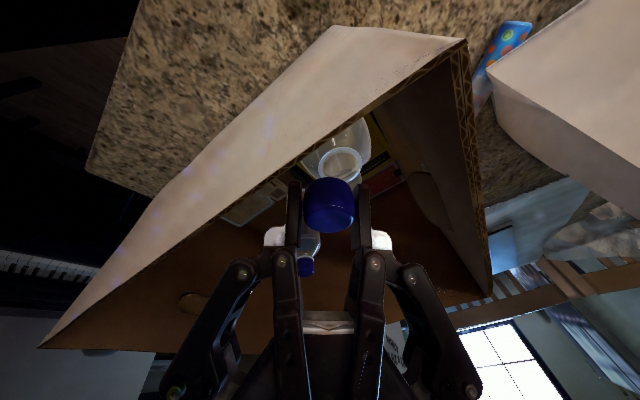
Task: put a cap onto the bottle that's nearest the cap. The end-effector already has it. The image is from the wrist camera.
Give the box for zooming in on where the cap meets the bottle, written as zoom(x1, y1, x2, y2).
zoom(260, 120, 380, 240)
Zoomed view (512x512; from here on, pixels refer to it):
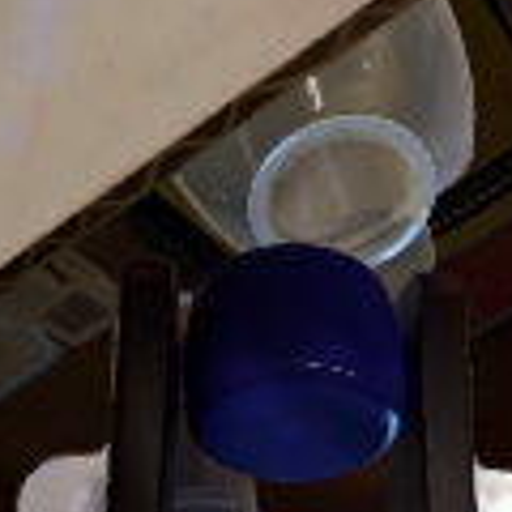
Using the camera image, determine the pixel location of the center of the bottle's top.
x=364, y=269
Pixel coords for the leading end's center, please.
x=290, y=311
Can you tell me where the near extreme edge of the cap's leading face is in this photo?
x=265, y=241
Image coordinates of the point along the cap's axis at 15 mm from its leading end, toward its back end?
x=293, y=392
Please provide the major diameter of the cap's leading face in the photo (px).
200
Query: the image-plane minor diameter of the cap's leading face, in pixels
129
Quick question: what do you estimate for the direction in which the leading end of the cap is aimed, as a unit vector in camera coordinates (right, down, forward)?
[0.00, -0.78, 0.62]
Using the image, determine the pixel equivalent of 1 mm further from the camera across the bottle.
4.7
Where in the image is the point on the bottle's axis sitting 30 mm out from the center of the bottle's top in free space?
x=412, y=414
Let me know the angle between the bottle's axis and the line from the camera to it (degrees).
42
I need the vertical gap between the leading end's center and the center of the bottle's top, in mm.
7.5
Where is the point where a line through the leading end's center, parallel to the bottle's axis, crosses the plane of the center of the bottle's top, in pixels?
x=283, y=279
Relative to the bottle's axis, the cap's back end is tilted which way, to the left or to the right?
left
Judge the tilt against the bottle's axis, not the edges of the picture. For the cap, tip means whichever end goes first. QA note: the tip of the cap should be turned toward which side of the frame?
Left
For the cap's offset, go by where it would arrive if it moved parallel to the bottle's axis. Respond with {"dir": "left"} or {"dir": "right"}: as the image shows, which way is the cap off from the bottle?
{"dir": "left"}
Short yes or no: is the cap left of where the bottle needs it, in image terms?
Yes
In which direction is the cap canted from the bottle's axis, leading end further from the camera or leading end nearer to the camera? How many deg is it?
5° nearer
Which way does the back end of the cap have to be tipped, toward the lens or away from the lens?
Toward the lens
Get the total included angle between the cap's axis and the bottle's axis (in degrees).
10
